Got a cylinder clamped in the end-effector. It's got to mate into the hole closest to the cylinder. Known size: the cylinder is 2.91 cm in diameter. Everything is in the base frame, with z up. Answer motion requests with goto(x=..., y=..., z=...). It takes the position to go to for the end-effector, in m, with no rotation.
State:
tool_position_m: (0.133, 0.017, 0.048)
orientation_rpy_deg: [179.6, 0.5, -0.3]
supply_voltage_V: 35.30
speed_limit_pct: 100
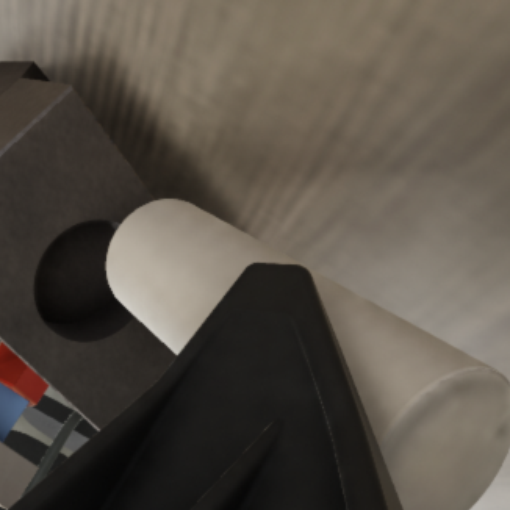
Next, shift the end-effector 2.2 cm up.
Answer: goto(x=0.133, y=0.017, z=0.070)
